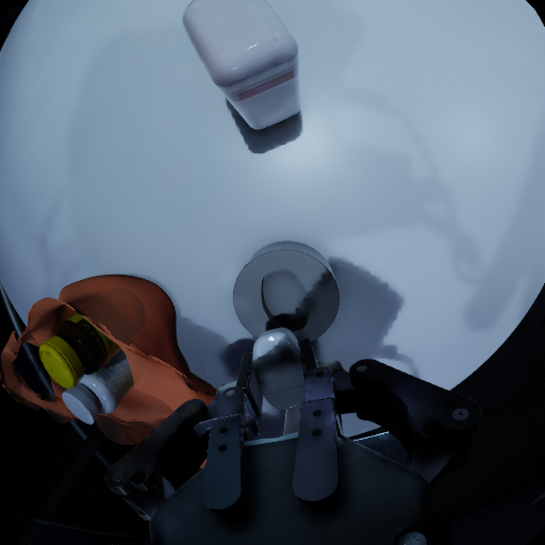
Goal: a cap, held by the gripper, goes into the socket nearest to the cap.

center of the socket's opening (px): [285, 302]
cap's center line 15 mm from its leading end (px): [281, 369]
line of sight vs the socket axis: 25 deg
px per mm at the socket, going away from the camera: 1.3
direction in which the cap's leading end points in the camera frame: [0.12, 0.10, 0.99]
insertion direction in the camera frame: [0.11, -0.31, 0.94]
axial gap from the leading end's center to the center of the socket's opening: 34 mm
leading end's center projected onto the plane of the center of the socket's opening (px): [286, 335]

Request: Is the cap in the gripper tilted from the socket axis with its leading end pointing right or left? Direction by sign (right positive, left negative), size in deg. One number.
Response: +3

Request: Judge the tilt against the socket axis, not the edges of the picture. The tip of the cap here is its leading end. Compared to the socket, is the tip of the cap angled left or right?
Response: Right.

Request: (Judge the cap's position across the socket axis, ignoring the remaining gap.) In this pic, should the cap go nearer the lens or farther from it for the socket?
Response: Nearer

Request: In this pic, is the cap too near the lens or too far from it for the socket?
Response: Too far

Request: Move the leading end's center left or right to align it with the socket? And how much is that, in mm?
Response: left, 4 mm

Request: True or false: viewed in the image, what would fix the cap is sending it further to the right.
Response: False

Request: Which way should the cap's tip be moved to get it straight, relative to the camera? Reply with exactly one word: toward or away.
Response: toward
